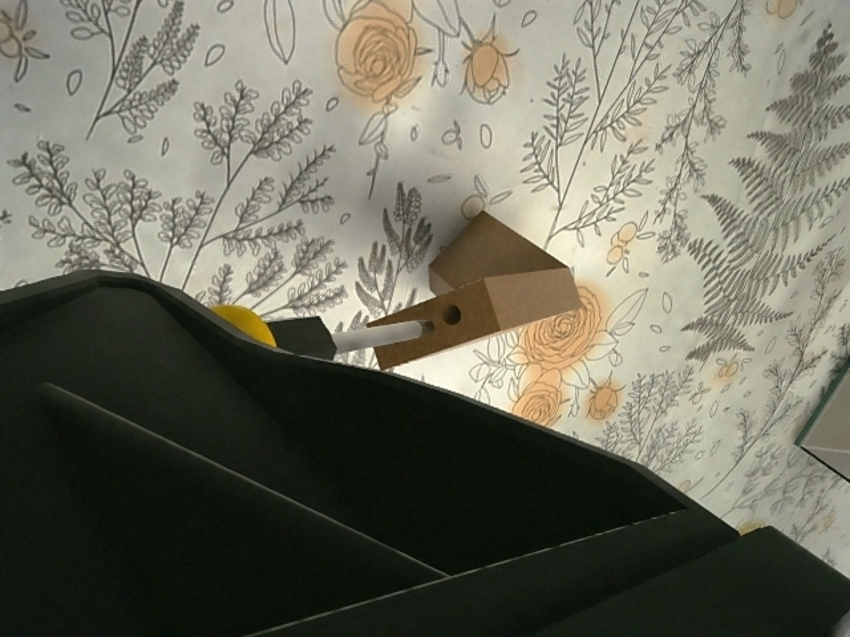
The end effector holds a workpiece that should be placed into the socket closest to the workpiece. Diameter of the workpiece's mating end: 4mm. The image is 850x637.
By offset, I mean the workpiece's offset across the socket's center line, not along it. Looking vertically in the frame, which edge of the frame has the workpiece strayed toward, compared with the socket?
The bottom edge
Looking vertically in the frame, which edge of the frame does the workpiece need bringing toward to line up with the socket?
The top edge
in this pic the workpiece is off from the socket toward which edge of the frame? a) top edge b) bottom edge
b
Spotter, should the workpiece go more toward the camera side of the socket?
Yes
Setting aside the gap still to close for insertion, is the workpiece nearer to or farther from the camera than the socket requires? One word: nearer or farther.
farther
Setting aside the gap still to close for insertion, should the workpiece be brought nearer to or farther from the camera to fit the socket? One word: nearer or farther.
nearer
